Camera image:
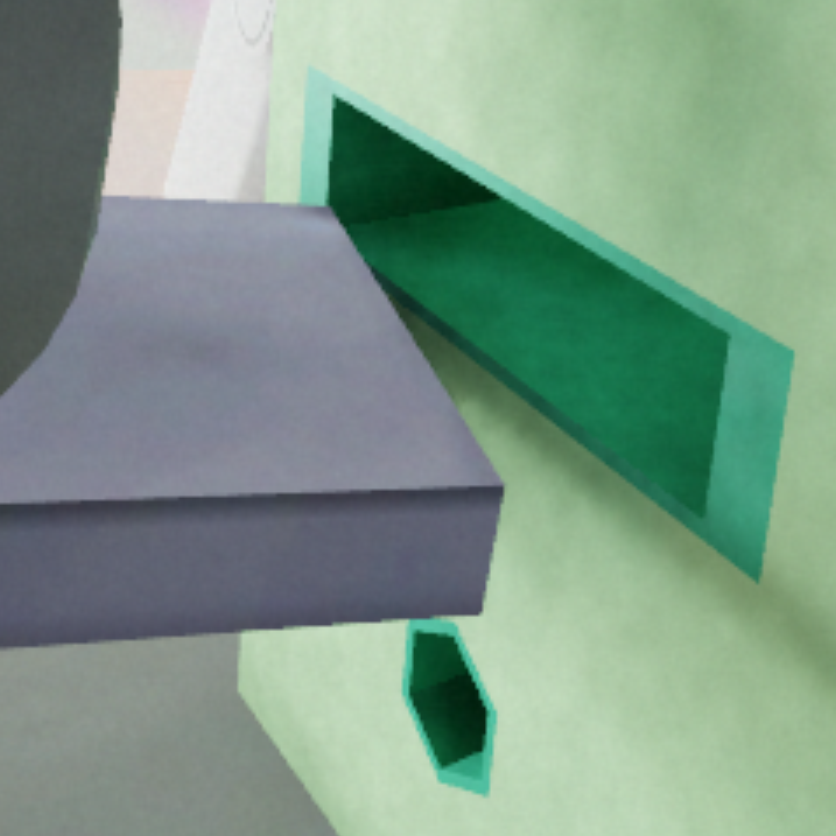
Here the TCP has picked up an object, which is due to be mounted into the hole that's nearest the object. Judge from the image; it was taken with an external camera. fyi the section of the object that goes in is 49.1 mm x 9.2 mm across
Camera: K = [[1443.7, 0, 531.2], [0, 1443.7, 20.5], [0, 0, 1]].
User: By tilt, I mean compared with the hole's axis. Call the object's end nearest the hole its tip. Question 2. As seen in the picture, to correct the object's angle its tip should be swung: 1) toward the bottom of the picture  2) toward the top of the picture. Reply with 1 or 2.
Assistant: 2

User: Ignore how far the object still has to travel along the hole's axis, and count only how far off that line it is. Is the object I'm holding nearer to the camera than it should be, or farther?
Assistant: It's farther than it should be.

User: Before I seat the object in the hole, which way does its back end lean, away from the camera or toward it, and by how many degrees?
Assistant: Away from the camera, by 11 degrees.

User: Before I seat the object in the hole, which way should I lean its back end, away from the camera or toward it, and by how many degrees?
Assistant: Toward the camera, by 11 degrees.

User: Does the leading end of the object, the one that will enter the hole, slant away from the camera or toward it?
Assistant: toward

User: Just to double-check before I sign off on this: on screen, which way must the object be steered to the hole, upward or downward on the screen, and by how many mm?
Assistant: Upward, 6.0 mm

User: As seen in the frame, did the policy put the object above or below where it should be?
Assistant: Below
